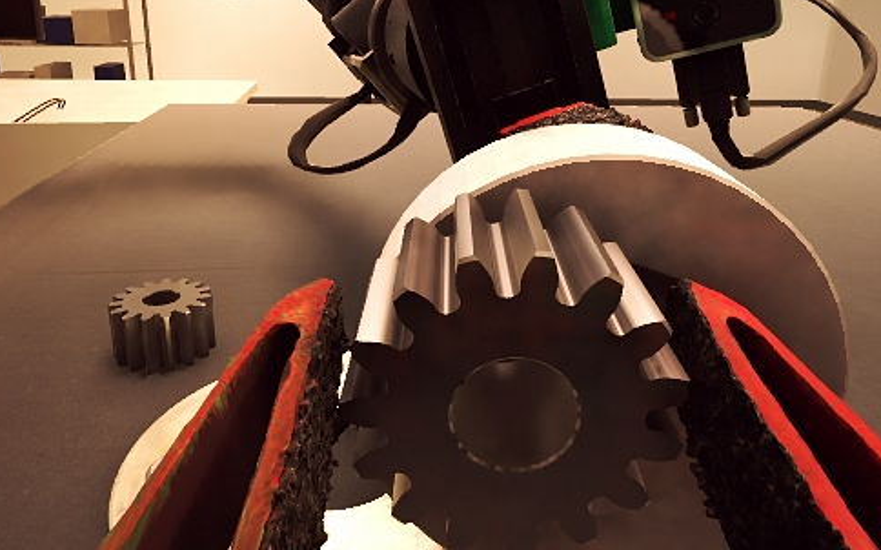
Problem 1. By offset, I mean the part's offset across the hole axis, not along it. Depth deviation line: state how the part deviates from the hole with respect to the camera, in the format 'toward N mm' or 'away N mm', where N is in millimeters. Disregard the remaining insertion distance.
toward 19.6 mm
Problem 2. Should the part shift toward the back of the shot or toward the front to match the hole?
Toward the back
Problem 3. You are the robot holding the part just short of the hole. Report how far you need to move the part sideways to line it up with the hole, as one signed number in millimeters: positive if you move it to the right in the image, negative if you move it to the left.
+12.1 mm
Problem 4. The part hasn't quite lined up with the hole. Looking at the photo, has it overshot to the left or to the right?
It has overshot to the left.
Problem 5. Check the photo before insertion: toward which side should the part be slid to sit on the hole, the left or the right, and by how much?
The right, 12.1 mm
